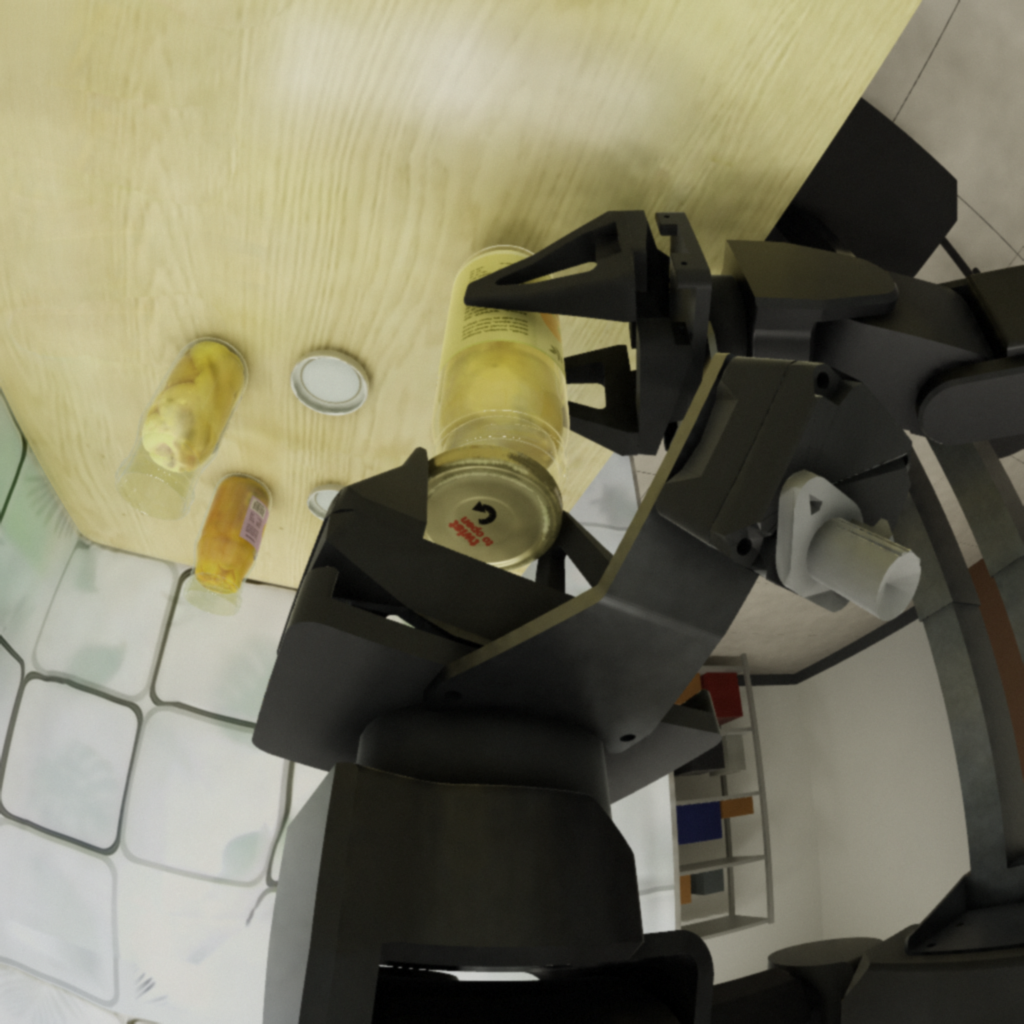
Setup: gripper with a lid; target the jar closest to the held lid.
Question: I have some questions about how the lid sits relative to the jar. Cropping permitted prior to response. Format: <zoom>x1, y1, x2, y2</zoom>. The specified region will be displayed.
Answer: <zoom>380, 330, 630, 580</zoom>
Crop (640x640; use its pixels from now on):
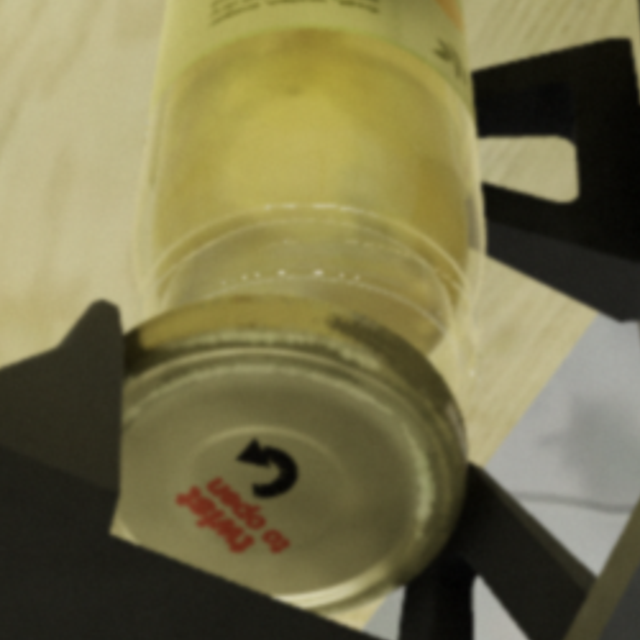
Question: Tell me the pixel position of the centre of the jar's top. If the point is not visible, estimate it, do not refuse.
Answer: (305, 387)
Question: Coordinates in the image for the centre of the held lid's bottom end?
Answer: (266, 454)
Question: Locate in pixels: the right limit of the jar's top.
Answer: (478, 393)
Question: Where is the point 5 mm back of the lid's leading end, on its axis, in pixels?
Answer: (264, 478)
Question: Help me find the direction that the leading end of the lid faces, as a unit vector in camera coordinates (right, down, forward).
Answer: [0.01, -0.68, 0.74]
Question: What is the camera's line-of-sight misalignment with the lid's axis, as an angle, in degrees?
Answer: 42 deg
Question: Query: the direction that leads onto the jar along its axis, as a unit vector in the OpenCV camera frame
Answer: [0.01, -0.82, 0.57]
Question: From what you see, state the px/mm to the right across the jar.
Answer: 6.9
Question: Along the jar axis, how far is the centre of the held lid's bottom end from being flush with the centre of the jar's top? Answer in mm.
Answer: 12 mm
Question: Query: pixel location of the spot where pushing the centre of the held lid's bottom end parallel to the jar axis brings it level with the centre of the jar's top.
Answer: (269, 386)
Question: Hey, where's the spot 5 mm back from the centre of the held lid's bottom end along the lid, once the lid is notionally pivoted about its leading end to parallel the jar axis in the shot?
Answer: (265, 484)
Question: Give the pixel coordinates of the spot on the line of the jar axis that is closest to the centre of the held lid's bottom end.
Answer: (303, 455)
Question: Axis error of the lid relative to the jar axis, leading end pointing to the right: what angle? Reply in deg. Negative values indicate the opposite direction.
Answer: 1
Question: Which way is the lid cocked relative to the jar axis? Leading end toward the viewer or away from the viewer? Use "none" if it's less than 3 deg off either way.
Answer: Away
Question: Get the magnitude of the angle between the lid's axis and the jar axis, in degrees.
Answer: 13 deg
